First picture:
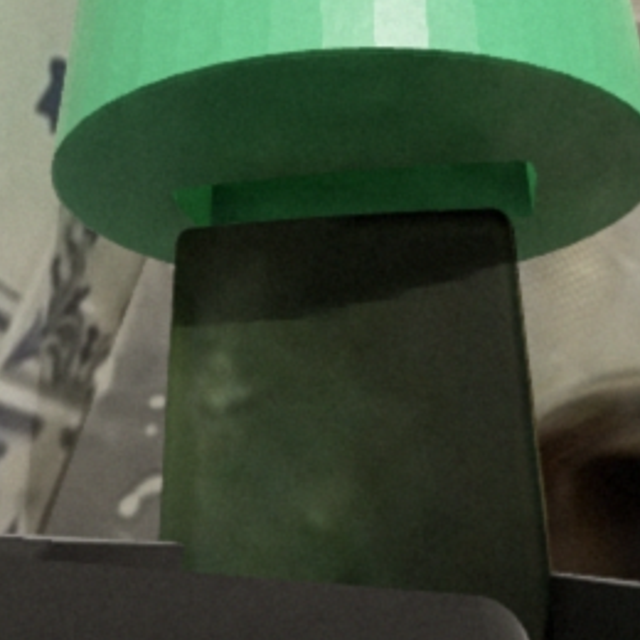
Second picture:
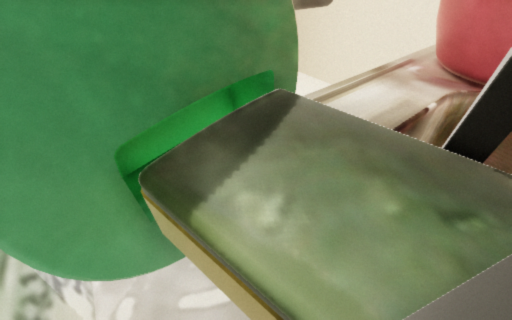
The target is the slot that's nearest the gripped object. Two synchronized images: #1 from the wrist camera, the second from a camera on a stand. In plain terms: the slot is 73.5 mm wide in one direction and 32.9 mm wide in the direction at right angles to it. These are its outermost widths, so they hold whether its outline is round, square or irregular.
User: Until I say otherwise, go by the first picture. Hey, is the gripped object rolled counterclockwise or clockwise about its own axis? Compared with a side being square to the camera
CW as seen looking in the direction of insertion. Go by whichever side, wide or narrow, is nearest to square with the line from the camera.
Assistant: counterclockwise

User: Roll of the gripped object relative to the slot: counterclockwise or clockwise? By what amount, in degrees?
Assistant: clockwise, 1 degree

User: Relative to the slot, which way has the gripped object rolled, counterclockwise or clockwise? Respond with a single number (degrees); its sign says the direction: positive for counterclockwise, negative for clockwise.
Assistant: -1

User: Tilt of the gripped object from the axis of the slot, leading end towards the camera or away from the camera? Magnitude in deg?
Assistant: towards, 4 degrees

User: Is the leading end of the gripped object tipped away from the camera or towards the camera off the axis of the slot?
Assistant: towards

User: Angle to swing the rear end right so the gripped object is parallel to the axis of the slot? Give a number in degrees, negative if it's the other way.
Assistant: 0

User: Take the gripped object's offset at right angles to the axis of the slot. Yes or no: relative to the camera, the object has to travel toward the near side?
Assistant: Yes

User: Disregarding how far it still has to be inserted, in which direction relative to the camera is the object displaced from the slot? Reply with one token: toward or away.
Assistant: away

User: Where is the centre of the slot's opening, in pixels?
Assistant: (356, 201)

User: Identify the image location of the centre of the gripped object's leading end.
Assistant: (345, 227)

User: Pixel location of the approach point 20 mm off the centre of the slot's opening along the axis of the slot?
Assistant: (359, 297)

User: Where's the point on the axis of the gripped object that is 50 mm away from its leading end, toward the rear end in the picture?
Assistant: (353, 495)

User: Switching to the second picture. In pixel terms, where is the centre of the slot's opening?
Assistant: (221, 132)

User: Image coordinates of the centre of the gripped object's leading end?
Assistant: (226, 143)

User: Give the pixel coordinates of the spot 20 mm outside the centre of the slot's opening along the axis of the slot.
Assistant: (263, 151)

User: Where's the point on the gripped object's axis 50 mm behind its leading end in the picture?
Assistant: (357, 219)

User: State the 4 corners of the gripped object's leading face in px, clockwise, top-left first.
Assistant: (127, 166), (278, 82), (271, 133), (157, 223)

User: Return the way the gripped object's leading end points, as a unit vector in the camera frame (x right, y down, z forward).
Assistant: [-0.79, -0.45, 0.41]

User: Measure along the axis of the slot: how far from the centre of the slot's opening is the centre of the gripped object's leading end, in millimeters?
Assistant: 4.8 mm

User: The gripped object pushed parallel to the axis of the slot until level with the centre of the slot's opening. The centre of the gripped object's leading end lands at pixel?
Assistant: (216, 139)

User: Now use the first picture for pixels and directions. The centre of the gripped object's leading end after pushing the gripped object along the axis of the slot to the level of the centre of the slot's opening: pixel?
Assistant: (344, 205)
